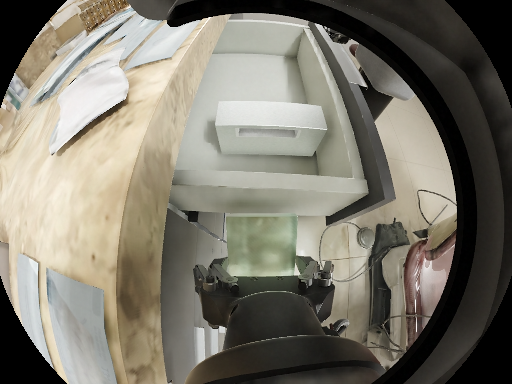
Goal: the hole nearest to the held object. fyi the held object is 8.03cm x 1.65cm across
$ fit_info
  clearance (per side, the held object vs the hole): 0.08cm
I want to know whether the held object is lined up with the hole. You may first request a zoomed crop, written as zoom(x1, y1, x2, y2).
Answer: zoom(110, 30, 370, 290)
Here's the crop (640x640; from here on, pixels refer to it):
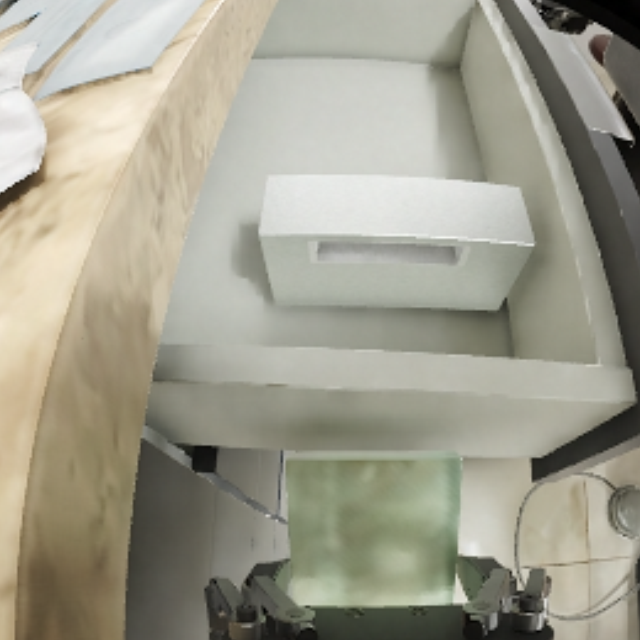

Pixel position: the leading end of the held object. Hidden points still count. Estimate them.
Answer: [374, 455]

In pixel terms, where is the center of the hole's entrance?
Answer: [389, 253]

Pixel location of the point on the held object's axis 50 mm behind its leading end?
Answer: [373, 553]

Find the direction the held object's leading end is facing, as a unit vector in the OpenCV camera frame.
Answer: [-0.01, -0.99, -0.11]

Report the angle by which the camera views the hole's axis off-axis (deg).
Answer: 52°

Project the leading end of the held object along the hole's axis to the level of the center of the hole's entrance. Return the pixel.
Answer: [370, 253]

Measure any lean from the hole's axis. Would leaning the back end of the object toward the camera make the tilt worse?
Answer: No

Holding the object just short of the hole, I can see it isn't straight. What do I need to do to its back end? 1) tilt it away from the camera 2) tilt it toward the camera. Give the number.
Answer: 2

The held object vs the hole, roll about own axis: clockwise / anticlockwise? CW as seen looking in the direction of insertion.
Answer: anticlockwise
